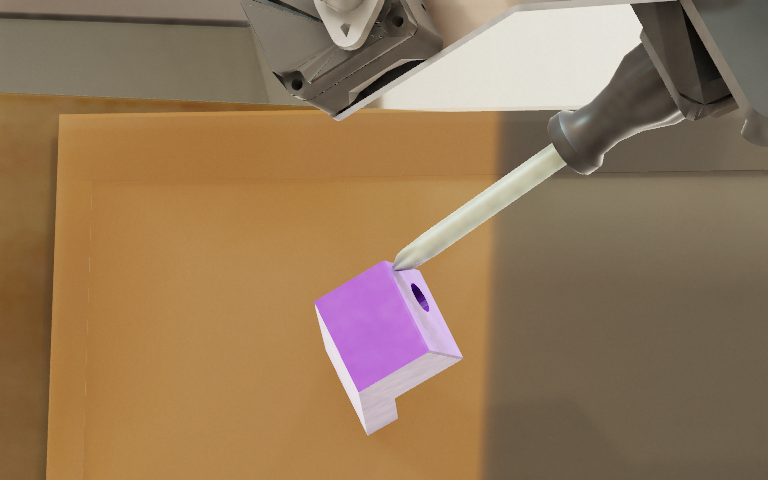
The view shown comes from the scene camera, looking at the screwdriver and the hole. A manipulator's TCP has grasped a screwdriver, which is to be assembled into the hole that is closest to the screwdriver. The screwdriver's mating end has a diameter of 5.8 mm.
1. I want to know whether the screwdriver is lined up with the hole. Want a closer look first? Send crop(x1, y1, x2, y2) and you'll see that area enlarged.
crop(320, 140, 520, 340)
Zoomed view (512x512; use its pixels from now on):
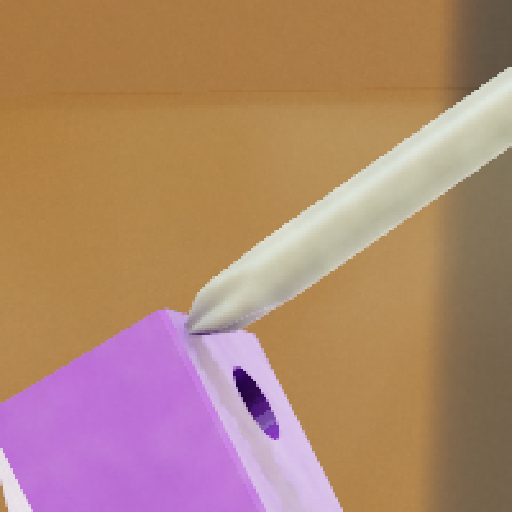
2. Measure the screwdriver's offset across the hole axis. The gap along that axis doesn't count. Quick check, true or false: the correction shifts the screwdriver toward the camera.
False
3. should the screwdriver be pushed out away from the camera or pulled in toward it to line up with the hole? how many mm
pushed out away from the camera, 7.6 mm
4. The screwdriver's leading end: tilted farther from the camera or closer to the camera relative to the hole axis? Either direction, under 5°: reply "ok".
farther
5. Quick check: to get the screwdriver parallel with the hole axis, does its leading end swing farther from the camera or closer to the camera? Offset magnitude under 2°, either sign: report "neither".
closer
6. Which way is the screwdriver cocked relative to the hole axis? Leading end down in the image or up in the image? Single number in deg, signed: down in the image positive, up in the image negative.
4
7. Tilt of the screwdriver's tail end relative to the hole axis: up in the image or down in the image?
up
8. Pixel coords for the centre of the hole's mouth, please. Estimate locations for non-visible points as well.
x=256, y=403
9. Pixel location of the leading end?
x=190, y=330
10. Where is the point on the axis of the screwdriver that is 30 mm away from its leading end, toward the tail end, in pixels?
x=441, y=154
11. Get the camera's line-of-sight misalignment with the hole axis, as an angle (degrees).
75°
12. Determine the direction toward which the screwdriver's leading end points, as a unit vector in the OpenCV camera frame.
[-0.74, 0.52, 0.42]
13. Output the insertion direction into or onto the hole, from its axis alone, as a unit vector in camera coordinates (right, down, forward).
[-0.83, 0.50, 0.26]
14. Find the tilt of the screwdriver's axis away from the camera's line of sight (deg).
65°
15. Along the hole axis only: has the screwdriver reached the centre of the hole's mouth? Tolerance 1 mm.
yes
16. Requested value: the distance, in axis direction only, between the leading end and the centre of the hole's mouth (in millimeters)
0.2 mm
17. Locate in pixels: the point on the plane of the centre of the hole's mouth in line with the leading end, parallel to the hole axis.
x=188, y=331
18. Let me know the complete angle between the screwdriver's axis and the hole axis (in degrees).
11°
